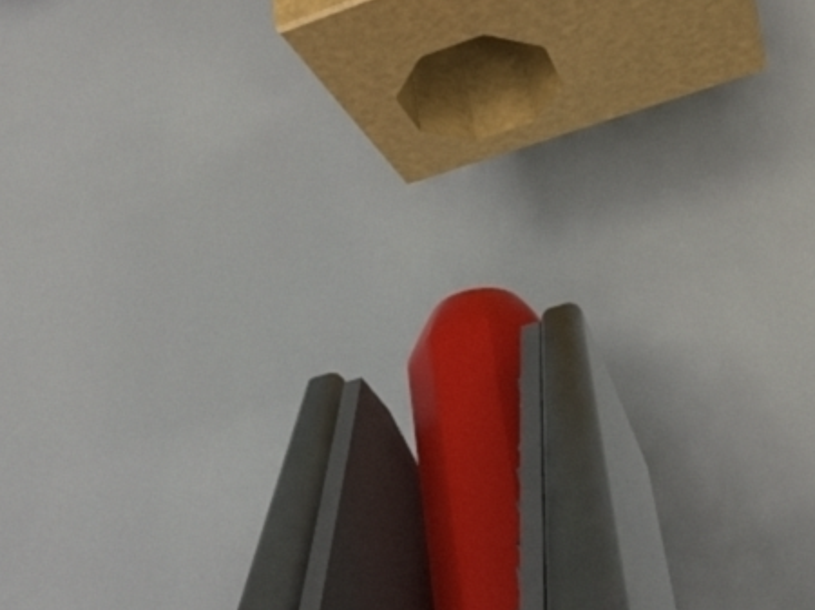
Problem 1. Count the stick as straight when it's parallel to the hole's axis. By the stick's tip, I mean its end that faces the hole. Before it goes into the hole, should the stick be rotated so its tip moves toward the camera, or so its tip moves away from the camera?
It should be rotated so its tip moves toward the camera.
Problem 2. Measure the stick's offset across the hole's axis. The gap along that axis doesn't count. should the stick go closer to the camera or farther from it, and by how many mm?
closer to the camera, 14.4 mm
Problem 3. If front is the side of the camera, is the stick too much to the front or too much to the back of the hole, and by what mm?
Too much to the back, 14.4 mm.
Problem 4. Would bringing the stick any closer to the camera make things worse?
No
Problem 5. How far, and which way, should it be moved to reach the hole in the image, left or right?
4.5 mm right
